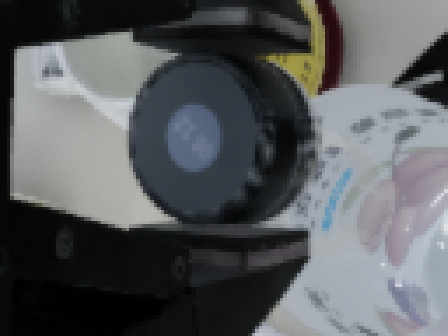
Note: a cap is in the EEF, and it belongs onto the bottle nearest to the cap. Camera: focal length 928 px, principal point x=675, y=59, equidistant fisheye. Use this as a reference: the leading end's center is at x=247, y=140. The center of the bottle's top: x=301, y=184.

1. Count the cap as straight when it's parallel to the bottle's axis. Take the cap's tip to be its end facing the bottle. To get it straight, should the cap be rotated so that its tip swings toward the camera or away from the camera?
Toward the camera
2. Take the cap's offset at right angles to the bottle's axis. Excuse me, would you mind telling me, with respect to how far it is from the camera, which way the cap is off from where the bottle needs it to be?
Too far from the camera
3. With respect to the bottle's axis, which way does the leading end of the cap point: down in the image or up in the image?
Up
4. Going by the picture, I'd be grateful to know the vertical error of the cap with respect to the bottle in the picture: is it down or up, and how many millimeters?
Up, 3.5 mm
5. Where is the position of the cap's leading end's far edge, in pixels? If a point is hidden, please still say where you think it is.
x=182, y=110
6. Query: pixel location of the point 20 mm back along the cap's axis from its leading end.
x=194, y=136
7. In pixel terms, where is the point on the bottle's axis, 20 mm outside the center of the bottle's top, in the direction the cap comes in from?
x=256, y=164
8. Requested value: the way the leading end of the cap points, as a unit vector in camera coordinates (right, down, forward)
[0.02, 0.11, 0.99]
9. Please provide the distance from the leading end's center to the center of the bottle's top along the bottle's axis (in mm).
15.8 mm
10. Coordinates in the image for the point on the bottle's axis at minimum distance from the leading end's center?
x=266, y=169
